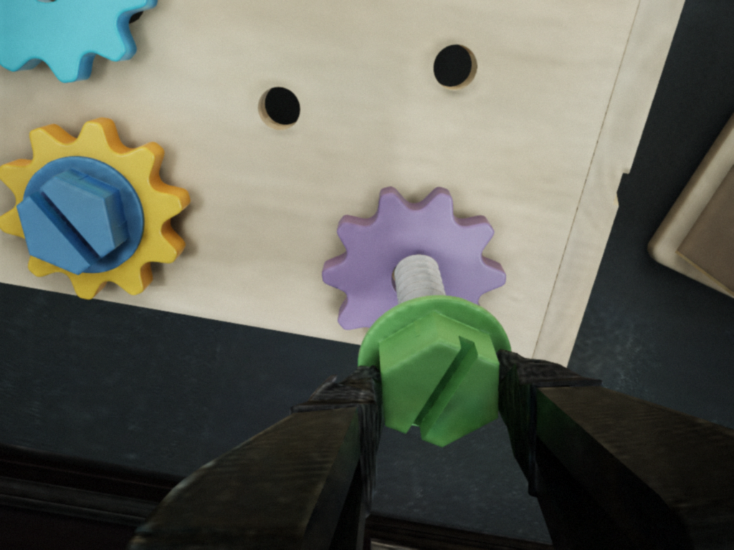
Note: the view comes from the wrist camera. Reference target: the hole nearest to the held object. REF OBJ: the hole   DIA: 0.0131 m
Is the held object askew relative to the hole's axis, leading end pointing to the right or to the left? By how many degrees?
Left, 1°
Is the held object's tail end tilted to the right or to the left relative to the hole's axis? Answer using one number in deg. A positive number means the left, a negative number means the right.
-1
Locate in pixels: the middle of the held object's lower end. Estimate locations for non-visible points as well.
(418, 269)
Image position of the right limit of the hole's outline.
(436, 275)
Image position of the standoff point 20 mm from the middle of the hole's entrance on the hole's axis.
(417, 305)
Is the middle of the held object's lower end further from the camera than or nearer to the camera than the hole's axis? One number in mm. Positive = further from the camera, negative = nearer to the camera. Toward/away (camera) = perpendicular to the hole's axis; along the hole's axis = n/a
-4.2
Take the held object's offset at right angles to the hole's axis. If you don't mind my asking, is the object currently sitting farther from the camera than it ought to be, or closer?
closer
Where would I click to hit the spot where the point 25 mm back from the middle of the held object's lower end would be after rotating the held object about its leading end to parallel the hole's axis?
(423, 303)
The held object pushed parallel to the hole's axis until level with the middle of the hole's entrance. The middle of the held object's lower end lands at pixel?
(417, 264)
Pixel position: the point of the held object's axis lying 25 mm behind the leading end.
(427, 313)
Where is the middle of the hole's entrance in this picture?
(413, 279)
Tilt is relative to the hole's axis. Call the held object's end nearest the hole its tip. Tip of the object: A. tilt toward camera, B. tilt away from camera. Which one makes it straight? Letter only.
B
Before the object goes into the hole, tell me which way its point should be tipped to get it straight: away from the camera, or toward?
Away
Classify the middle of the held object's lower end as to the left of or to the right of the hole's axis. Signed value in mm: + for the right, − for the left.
1.7
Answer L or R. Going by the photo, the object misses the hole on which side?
R
